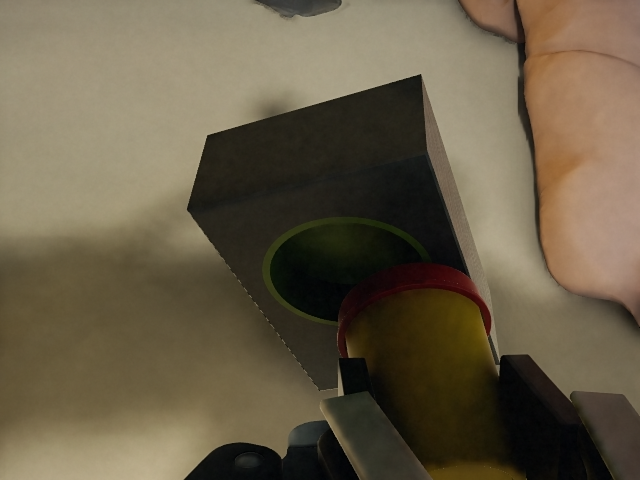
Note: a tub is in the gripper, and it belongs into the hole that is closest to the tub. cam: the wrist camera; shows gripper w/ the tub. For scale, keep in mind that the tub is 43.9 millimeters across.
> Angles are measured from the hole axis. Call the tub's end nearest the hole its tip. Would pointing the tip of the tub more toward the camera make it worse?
No
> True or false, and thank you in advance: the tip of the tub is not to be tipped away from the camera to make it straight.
True
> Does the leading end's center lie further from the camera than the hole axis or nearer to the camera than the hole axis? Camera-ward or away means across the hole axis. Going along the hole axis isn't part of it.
further
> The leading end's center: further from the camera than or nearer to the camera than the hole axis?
further
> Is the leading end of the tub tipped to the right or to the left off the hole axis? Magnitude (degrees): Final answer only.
left, 8°
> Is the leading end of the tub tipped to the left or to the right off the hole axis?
left
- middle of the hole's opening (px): (347, 276)
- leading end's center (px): (408, 311)
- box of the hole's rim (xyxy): [269, 222, 426, 322]
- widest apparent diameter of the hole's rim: 156 px
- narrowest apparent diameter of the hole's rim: 99 px
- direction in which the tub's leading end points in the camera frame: [-0.08, -0.68, 0.73]
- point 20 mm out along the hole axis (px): (345, 334)
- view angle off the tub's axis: 51°
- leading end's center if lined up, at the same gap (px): (346, 290)
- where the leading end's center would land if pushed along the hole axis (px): (408, 297)
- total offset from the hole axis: 20.3 mm
